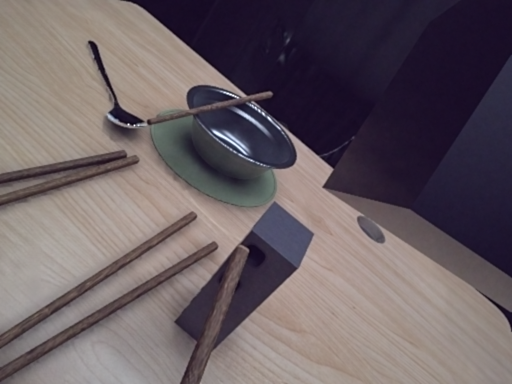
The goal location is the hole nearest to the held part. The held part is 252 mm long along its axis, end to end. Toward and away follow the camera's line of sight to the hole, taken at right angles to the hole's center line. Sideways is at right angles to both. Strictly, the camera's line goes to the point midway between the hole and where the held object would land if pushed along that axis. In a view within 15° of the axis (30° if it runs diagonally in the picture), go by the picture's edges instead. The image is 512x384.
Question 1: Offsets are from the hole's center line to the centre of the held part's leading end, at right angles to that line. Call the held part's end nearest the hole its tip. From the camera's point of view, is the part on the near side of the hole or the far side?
The near side.
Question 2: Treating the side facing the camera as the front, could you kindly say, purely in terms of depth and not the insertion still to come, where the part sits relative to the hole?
In front of it
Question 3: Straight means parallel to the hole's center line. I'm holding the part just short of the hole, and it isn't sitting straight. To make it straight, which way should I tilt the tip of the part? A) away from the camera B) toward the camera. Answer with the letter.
A
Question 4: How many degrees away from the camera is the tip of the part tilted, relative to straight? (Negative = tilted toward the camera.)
-8°
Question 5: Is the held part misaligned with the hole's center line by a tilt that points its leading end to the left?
yes
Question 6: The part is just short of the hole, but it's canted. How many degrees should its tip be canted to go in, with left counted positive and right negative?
-11°
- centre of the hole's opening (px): [253, 255]
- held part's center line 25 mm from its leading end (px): [227, 286]
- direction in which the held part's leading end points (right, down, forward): [0.24, -0.57, 0.79]
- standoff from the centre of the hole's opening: 5.8 mm
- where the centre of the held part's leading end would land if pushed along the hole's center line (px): [246, 244]
